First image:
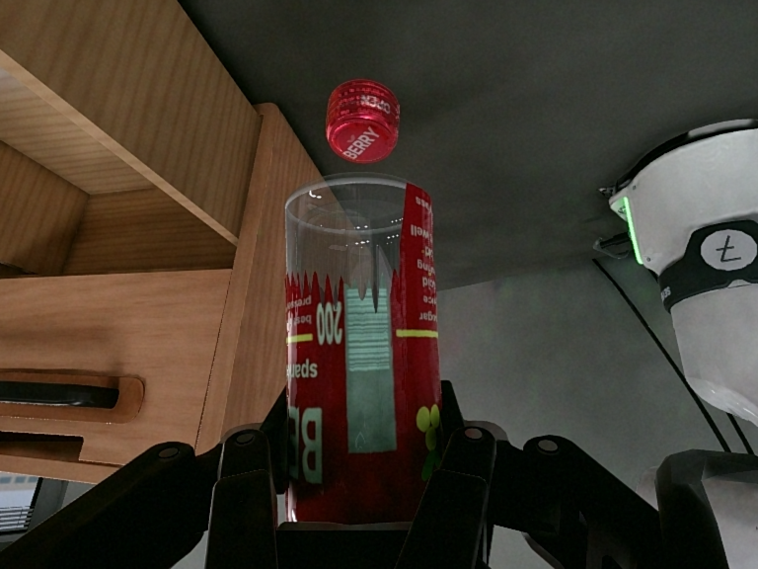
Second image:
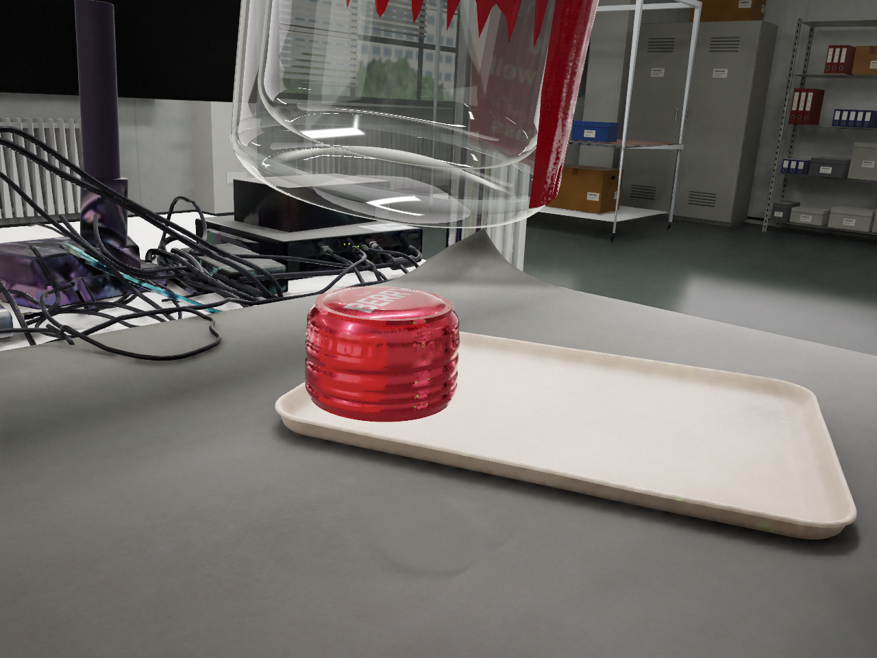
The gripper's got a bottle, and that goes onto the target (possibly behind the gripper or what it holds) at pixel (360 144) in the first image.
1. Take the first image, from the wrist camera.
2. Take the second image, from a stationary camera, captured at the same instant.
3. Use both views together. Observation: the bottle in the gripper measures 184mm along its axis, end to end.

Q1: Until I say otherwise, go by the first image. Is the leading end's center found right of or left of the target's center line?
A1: Right
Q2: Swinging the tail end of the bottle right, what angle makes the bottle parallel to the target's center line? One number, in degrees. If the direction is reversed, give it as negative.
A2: -6.4
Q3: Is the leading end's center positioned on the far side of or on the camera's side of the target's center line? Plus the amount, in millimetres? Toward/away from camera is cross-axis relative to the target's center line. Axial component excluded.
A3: 5 mm to the far side
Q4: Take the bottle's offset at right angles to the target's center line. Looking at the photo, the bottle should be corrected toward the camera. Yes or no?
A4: Yes
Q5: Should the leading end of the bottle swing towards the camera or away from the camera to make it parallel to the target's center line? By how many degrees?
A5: 8.8° away
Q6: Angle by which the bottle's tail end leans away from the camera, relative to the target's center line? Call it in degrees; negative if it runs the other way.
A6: +8.8
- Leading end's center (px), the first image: (358, 199)
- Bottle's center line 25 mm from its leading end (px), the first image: (360, 264)
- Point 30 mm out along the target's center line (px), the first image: (354, 213)
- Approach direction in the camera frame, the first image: [0.06, -0.94, 0.34]
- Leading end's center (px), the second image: (392, 183)
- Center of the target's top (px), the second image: (384, 297)
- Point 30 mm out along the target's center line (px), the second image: (389, 126)
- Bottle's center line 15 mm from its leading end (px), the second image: (406, 91)
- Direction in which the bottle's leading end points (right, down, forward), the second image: [-0.17, 0.89, 0.42]
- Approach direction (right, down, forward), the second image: [-0.05, 0.96, 0.28]
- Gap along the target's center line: 21 mm
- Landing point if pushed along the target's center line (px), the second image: (389, 304)
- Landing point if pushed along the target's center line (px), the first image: (362, 153)
